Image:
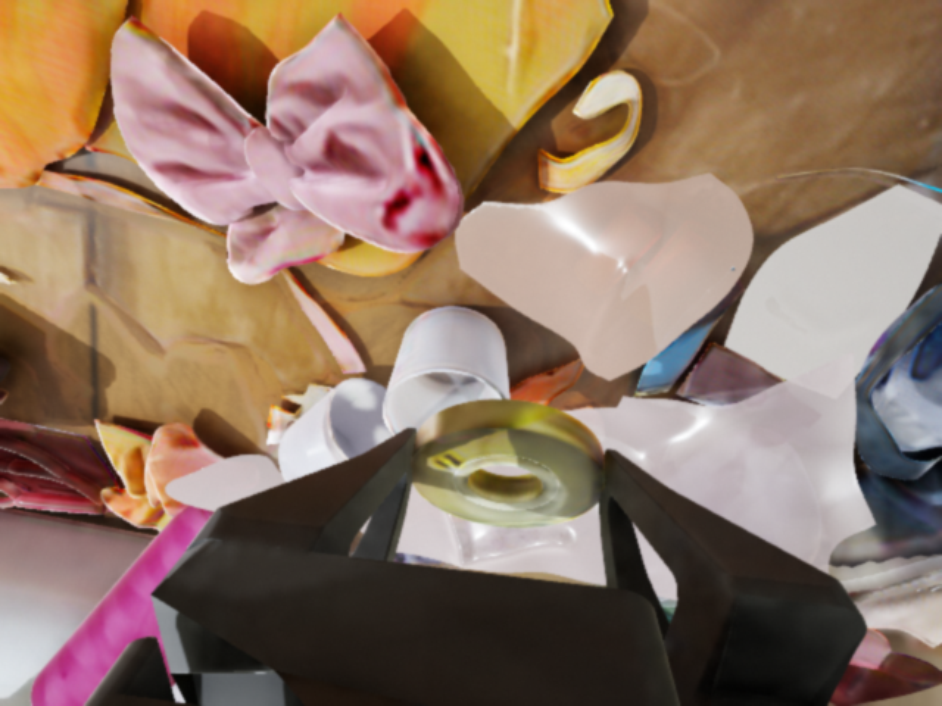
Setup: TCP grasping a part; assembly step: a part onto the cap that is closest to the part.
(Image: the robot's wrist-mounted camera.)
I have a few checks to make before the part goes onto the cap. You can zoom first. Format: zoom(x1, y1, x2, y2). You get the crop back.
zoom(210, 216, 700, 706)
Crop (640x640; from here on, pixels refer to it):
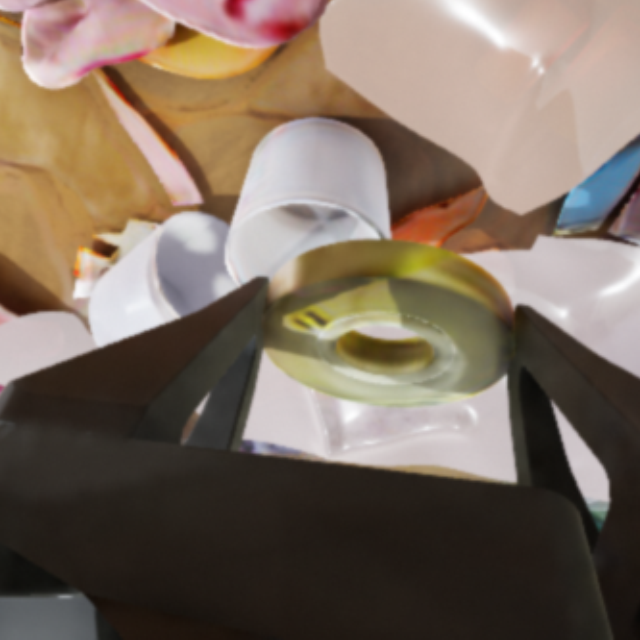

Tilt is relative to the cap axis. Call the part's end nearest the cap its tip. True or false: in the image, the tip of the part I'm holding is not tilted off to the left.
True

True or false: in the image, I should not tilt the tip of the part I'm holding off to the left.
False

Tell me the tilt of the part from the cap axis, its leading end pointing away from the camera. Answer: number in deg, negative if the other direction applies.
-7

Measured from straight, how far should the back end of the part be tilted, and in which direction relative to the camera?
7°, toward the camera

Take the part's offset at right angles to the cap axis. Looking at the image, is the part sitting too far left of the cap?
No

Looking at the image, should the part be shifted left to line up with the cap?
Yes

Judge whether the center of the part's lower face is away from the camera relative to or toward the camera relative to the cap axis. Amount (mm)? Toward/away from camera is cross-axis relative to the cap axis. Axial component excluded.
toward, 3 mm

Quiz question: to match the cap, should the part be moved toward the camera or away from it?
Away from it

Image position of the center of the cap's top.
(308, 262)

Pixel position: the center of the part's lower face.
(387, 314)

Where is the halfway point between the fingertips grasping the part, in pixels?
(388, 314)

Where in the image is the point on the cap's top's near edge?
(308, 199)

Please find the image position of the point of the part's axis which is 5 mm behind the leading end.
(386, 333)

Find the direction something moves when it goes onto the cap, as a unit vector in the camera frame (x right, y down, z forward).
[0.04, -0.64, 0.77]

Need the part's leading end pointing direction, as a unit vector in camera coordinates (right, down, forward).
[0.11, -0.73, 0.68]

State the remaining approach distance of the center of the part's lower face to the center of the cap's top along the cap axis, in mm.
18 mm

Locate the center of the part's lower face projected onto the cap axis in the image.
(302, 317)

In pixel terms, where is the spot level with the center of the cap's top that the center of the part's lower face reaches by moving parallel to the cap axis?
(386, 259)
